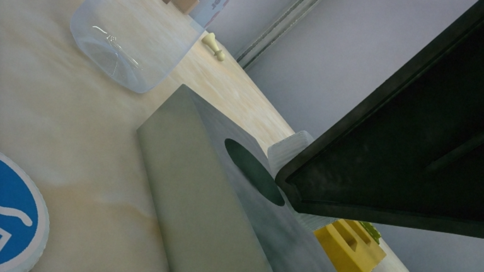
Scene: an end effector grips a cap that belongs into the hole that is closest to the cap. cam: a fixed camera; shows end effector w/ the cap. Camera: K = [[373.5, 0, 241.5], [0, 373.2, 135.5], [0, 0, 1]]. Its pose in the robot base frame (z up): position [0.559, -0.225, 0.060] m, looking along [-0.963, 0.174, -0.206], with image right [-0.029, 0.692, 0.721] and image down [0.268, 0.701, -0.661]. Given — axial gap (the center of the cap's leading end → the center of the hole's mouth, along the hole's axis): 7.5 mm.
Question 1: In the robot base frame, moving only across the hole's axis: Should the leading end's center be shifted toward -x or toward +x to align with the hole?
-x
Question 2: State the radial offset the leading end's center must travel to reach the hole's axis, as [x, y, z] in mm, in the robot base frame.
[-11.3, -9.1, 0.0]
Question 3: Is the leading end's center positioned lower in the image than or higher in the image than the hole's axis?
Lower
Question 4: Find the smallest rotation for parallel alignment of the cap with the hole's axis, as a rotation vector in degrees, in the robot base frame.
[12, -7, 0]
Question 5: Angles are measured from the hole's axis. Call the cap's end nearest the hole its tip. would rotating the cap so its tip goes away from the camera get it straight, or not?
no
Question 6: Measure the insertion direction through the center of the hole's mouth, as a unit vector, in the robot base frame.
[0.00, 0.00, -1.00]
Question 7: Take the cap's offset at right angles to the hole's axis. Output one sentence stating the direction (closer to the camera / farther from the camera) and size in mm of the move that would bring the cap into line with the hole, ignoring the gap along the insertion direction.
Move it 7.8 mm farther from the camera.
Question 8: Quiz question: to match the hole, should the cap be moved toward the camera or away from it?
Away from it
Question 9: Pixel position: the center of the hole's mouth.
(255, 171)
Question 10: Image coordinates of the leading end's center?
(291, 187)
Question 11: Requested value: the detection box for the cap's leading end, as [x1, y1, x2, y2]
[267, 146, 313, 232]
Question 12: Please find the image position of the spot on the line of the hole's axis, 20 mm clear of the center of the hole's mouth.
(297, 134)
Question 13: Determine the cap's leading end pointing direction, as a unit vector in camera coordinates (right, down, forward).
[-0.84, 0.46, 0.28]
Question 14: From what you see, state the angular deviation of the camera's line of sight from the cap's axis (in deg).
77
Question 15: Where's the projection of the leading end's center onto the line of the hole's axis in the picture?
(270, 157)
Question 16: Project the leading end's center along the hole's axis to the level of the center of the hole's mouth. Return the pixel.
(274, 202)
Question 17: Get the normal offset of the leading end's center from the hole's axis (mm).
14.5
